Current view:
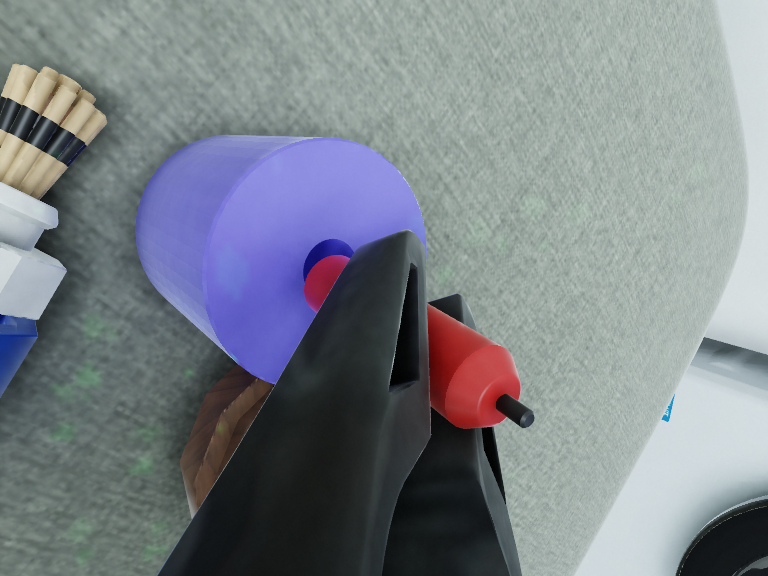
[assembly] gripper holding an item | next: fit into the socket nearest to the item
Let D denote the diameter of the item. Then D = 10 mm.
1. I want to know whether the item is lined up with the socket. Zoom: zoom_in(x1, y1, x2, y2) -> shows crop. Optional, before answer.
zoom_in(170, 130, 530, 490)
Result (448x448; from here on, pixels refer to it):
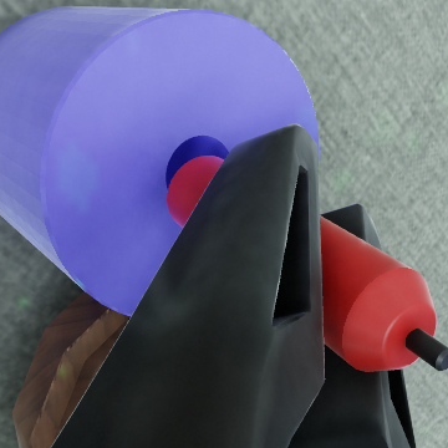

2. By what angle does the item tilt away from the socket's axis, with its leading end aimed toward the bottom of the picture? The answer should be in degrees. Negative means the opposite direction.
-6

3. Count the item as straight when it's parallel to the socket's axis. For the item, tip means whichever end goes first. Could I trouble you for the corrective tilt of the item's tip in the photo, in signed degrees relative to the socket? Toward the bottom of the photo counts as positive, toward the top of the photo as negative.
+6°
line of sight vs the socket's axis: 33 deg
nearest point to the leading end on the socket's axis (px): (233, 186)
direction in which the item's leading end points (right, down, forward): [-0.54, -0.32, 0.78]
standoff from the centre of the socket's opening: 8.7 mm
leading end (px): (201, 192)
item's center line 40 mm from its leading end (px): (429, 349)

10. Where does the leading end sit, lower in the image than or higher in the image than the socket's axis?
lower

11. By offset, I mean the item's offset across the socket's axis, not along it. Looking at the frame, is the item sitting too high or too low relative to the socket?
Too low
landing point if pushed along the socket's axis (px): (169, 178)

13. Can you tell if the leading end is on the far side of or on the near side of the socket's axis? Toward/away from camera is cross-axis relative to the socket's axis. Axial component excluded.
near side
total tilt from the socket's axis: 6 deg
